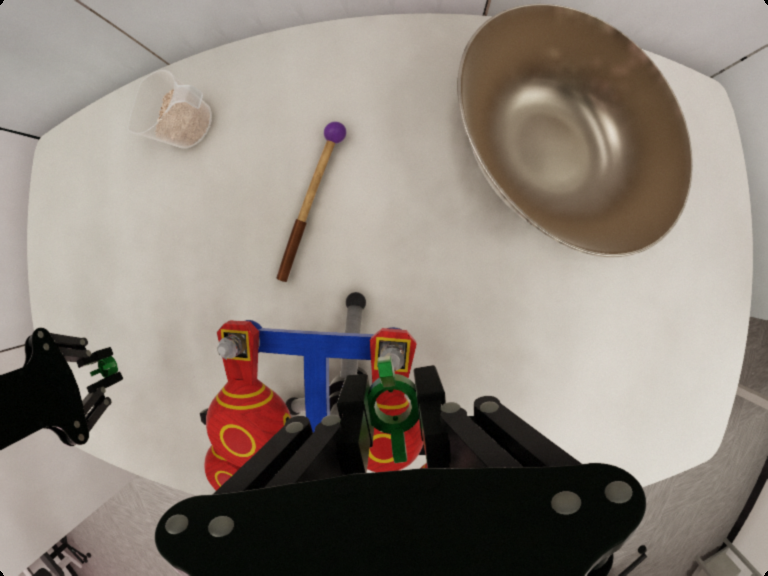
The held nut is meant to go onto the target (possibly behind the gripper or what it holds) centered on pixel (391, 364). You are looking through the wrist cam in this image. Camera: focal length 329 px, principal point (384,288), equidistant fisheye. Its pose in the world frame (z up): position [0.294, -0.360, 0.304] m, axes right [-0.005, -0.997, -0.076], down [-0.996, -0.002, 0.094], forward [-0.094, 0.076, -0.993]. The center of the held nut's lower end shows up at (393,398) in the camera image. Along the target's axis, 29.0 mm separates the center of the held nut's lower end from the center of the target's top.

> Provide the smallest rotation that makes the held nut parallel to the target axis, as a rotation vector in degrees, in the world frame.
[-2, -9, 0]
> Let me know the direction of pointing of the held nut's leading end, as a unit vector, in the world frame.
[-0.15, 0.04, -0.99]
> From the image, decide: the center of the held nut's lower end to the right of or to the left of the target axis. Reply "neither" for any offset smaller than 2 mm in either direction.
right
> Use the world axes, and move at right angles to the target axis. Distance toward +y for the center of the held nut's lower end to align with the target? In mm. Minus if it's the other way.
2.3
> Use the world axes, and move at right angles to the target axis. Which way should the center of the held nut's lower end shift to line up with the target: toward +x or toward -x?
+x
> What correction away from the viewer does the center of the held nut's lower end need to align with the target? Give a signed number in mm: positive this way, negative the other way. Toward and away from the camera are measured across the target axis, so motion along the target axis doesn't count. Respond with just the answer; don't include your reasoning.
-2.5
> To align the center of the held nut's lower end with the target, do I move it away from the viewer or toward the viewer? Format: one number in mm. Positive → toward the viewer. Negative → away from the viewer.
2.5
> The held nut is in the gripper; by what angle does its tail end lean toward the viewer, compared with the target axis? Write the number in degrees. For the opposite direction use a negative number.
9
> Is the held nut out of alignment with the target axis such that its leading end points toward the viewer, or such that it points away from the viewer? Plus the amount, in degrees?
9° away
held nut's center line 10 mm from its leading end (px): (393,407)
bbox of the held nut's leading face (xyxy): [367, 373, 419, 422]
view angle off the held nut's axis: 16°
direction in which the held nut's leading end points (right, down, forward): [0.03, 0.06, 1.00]
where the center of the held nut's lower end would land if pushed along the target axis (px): (396,370)
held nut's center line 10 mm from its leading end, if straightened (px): (391,411)
